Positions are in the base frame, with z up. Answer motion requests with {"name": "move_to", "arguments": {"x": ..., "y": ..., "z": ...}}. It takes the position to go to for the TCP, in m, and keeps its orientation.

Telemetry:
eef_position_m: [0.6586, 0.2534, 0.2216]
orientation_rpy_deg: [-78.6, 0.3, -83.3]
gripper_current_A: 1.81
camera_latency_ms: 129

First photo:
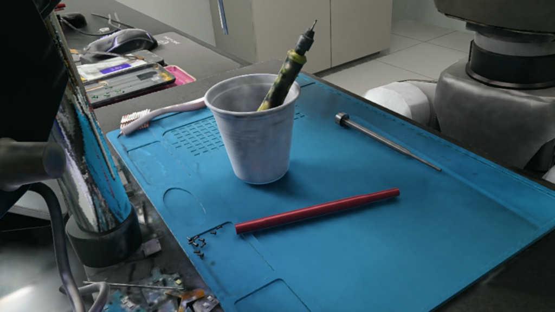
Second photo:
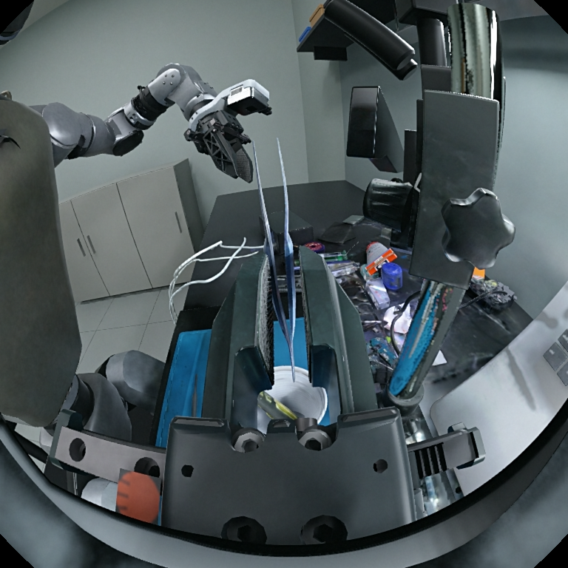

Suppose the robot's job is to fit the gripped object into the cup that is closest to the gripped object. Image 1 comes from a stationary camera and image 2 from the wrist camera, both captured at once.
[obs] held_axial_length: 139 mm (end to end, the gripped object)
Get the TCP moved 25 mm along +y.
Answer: {"name": "move_to", "arguments": {"x": 0.6586, "y": 0.2784, "z": 0.2216}}
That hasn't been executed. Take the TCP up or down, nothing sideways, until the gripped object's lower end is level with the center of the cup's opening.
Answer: {"name": "move_to", "arguments": {"x": 0.6586, "y": 0.2534, "z": 0.1794}}
